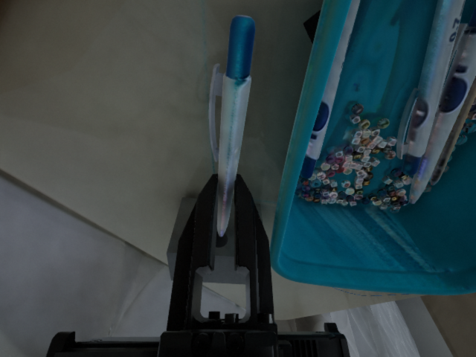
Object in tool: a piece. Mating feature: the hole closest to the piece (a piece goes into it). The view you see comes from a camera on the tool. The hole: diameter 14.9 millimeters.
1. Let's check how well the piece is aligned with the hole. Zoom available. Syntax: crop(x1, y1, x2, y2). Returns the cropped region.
crop(160, 170, 260, 270)
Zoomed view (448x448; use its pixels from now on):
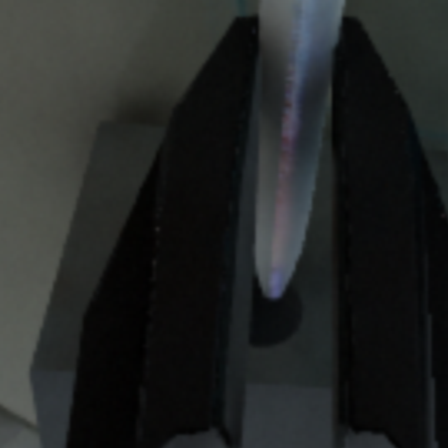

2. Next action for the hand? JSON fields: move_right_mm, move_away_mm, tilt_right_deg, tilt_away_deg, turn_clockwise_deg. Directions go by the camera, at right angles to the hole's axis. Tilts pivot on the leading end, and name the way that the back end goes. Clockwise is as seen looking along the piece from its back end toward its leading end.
{"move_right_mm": -1.5, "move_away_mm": -2.7, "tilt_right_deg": 1, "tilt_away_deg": 6, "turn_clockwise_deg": 0}

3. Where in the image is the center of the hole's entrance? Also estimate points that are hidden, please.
(262, 309)

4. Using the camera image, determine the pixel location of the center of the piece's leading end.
(272, 291)

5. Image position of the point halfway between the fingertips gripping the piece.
(297, 22)

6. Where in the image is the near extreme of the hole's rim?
(257, 346)

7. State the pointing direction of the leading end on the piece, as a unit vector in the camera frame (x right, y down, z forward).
[-0.11, 0.70, 0.71]

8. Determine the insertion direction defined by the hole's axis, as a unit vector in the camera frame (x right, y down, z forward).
[-0.12, 0.76, 0.63]

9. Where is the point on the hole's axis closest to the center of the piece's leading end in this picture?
(263, 302)

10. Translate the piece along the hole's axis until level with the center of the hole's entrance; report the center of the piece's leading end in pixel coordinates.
(271, 298)
